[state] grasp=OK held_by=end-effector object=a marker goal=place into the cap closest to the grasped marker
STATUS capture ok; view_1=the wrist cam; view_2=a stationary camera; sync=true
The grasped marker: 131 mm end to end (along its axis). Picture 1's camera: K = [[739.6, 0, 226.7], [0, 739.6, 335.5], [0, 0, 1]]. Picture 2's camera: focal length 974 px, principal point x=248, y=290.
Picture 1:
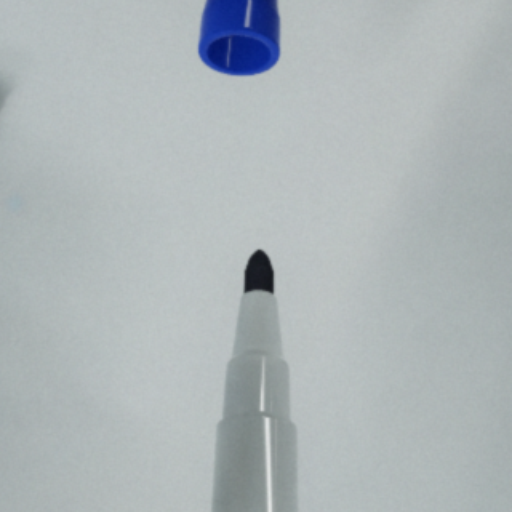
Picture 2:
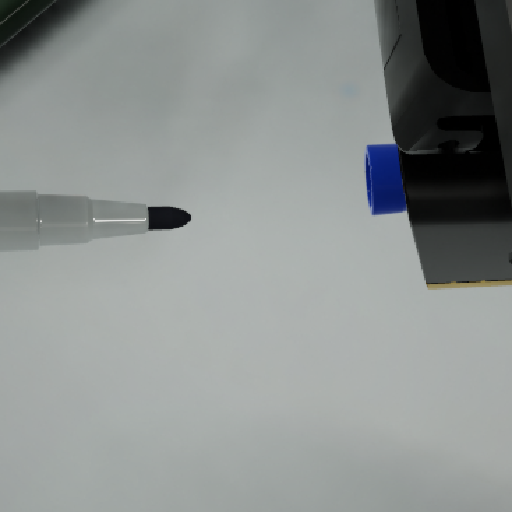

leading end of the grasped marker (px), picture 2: x=190, y=217
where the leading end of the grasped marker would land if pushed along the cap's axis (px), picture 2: x=371, y=200

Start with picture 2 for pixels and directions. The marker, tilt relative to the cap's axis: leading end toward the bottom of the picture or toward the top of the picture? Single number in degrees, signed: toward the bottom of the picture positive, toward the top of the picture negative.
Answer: 4

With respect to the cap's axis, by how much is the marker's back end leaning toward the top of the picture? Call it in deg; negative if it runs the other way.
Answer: 4

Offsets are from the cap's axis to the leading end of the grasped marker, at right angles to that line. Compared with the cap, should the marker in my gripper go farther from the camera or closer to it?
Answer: It should go farther from the camera.
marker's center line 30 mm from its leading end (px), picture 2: x=32, y=220
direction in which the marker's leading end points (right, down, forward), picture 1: [0.04, -0.89, 0.45]
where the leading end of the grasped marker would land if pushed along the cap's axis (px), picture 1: x=269, y=47
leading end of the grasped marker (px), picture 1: x=259, y=251
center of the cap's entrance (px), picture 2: x=368, y=180
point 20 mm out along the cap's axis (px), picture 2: x=266, y=190

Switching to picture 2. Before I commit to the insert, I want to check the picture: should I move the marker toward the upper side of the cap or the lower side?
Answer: Move it toward the upper side in the picture.

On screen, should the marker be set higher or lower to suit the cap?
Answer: higher
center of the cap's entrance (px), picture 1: x=238, y=54
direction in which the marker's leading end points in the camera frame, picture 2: [0.97, -0.04, 0.22]
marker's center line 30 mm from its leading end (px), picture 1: x=256, y=434

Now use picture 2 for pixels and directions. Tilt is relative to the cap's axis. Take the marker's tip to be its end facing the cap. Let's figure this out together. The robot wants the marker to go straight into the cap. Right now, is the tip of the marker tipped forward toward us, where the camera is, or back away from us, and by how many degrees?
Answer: Back away from us, 15 degrees.

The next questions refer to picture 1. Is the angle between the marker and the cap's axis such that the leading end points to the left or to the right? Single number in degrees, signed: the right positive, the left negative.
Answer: -1
